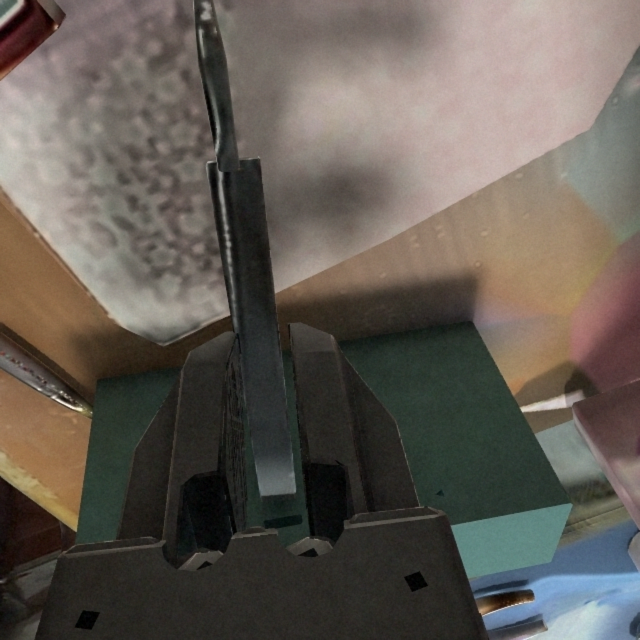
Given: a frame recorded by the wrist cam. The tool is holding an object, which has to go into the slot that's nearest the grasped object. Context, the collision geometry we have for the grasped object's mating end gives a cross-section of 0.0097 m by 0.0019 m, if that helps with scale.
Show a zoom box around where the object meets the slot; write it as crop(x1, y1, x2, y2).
crop(210, 410, 370, 570)
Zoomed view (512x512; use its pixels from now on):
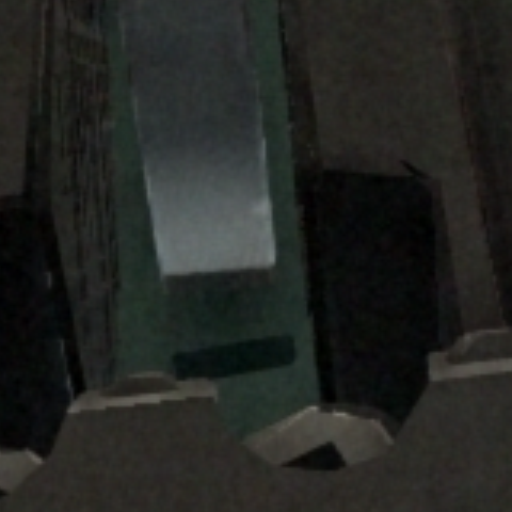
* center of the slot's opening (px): [231, 359]
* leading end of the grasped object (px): [221, 284]
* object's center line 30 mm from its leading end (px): [186, 35]
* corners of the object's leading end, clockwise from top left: [164, 280], [278, 269], [279, 287], [164, 299]
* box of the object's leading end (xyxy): [164, 269, 279, 299]
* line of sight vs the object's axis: 37°
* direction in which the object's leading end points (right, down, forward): [0.05, 0.80, 0.60]
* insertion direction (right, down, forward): [0.05, 0.75, 0.66]
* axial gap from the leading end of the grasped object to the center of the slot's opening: 1 mm
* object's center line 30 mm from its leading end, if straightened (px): [182, 56]
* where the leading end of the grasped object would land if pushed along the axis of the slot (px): [222, 291]
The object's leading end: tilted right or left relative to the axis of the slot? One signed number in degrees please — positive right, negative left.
-1
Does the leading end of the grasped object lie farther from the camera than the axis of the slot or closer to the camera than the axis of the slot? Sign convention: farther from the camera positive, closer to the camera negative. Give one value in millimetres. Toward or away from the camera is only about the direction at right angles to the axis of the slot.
7
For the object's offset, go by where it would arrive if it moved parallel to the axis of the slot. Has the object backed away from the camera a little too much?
Yes
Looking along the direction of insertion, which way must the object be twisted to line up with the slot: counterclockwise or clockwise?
counterclockwise
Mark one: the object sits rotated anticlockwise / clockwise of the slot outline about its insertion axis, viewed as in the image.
clockwise
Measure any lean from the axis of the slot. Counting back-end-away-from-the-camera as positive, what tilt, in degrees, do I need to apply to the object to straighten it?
-4 degrees
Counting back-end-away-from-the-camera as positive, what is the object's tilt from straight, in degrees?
4 degrees
